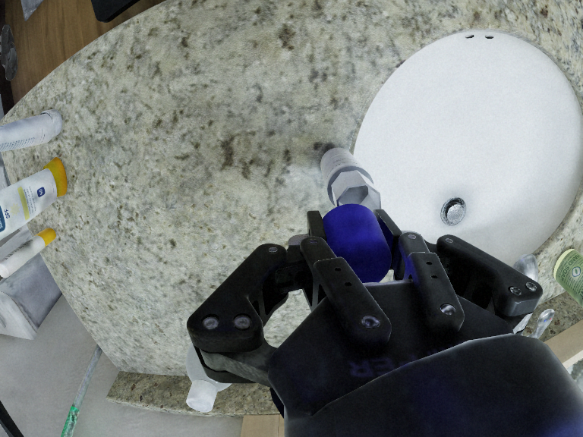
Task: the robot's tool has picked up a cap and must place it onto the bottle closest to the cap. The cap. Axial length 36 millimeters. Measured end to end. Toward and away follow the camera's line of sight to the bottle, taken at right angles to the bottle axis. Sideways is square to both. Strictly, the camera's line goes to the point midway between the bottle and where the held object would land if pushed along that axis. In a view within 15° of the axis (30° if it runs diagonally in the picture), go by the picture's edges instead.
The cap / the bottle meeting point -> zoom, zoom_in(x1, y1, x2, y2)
zoom_in(280, 150, 410, 280)
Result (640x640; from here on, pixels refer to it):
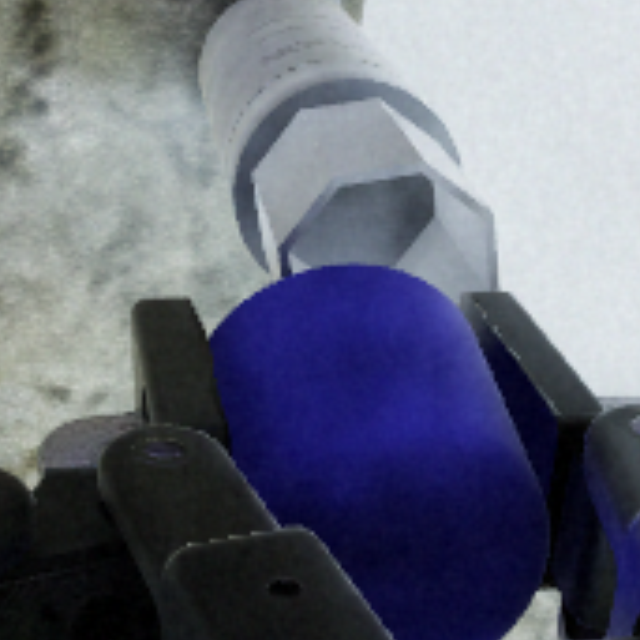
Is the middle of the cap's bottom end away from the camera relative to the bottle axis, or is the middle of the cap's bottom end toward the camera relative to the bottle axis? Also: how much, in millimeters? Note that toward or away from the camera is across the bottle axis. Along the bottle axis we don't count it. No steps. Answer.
Away, 4.8 mm
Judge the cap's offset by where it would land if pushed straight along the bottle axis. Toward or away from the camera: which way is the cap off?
Away from the camera
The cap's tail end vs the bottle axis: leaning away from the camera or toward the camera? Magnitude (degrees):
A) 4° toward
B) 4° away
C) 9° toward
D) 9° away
D
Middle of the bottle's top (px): (391,275)
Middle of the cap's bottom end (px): (336,393)
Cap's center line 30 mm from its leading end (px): (385,562)
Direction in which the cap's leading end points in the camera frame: [-0.01, -0.55, 0.84]
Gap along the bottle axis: 14.5 mm
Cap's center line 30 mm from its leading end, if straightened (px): (381,524)
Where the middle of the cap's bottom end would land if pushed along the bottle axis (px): (319,344)
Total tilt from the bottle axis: 10°
